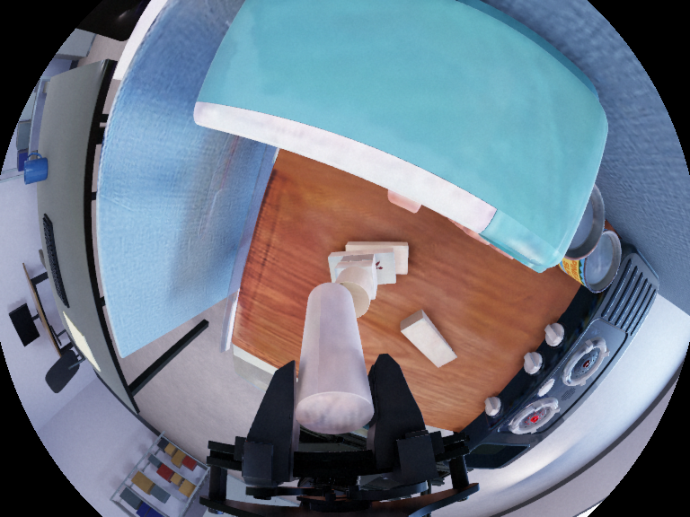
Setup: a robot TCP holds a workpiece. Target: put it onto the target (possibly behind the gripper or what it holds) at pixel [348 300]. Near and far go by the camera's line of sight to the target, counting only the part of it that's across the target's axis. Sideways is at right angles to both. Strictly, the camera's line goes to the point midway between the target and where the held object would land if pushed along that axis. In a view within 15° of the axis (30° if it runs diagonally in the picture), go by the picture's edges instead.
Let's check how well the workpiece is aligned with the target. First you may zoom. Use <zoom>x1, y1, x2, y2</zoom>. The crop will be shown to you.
<zoom>200, 270, 410, 480</zoom>
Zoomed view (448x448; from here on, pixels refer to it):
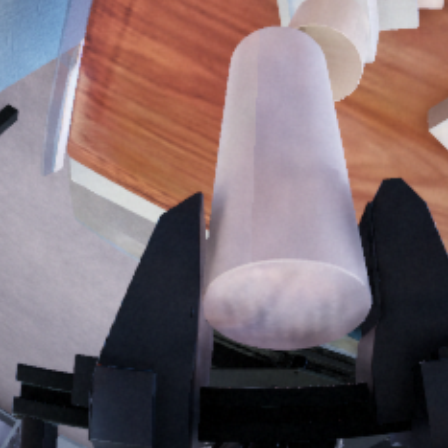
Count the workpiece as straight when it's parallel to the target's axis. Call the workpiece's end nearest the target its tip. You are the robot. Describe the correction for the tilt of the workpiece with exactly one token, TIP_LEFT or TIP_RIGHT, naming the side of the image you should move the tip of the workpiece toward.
TIP_RIGHT
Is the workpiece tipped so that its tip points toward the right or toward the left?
Its tip points toward the left.
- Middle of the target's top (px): (317, 65)
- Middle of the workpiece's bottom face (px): (278, 68)
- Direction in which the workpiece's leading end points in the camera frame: [-0.07, -0.33, 0.94]
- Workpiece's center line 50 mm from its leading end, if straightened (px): (227, 169)
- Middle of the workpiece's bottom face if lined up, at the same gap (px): (312, 79)
